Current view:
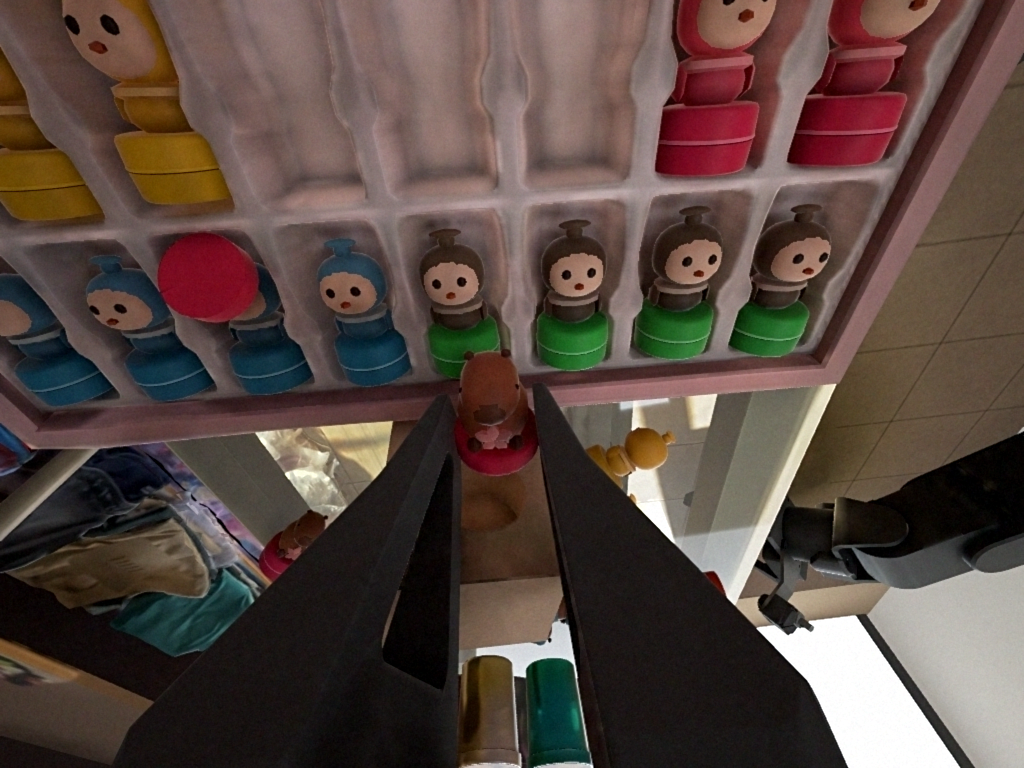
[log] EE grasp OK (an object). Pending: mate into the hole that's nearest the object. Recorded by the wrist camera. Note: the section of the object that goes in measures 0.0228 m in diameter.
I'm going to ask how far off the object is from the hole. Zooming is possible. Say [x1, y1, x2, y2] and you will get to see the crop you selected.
[340, 280, 630, 570]
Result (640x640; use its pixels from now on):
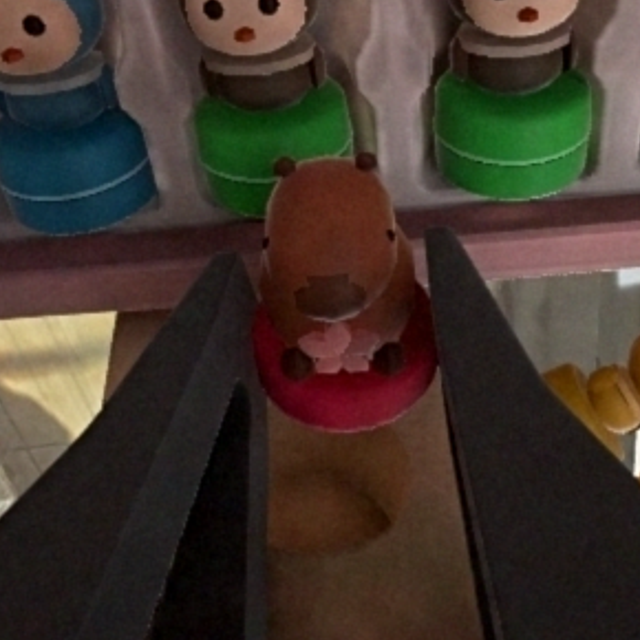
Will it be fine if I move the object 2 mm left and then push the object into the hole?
Not yet. Tilt the object's back end 8° right and 11° away from the camera, pivoting on its leading end. Then make that move, and slide it straight in.
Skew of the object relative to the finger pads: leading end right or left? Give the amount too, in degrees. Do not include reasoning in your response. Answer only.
left, 4°
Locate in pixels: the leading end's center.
(347, 350)
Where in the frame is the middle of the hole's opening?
(317, 468)
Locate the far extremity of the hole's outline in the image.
(324, 396)
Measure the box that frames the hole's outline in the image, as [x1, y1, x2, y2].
[220, 396, 411, 554]
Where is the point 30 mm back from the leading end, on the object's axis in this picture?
(325, 176)
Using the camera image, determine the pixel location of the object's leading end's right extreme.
(440, 351)
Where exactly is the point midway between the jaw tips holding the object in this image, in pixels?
(339, 273)
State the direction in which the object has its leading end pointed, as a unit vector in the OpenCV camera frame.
[0.05, 0.67, 0.74]
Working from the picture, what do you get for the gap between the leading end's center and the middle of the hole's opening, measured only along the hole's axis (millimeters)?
23 mm
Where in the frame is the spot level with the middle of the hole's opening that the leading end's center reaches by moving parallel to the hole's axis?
(335, 468)
